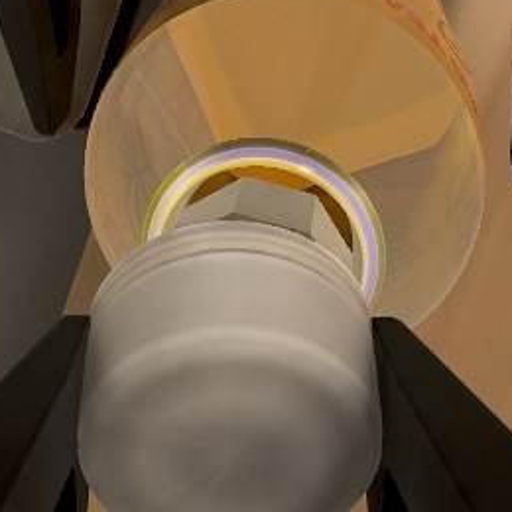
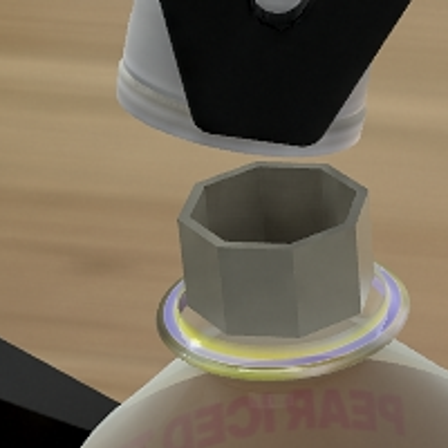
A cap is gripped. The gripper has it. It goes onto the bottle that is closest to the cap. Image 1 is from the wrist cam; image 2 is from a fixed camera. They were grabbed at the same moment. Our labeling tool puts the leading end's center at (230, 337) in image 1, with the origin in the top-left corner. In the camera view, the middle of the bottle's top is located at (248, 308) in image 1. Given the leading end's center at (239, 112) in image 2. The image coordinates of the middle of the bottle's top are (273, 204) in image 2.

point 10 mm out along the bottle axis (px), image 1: (237, 350)
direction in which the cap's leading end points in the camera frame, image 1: [-0.02, -0.45, 0.89]
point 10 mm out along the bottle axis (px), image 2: (267, 131)
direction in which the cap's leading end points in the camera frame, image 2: [-0.19, 0.89, 0.41]
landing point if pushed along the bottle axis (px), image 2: (248, 207)
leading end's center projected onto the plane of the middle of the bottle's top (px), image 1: (245, 283)
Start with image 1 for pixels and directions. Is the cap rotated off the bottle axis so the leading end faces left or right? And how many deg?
left, 10.6°
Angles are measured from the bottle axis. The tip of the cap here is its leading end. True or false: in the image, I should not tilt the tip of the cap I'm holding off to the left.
True
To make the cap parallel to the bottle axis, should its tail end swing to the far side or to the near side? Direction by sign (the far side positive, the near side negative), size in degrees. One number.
-12.0
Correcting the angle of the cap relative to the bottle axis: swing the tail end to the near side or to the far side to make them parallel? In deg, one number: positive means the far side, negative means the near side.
-12.0
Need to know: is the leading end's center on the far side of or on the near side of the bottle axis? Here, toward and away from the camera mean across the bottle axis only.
near side
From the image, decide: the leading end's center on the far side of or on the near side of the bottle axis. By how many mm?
near side, 3 mm
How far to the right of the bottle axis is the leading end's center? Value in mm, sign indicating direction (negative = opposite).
-1
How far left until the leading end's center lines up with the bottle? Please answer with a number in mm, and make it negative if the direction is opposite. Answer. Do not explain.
-1
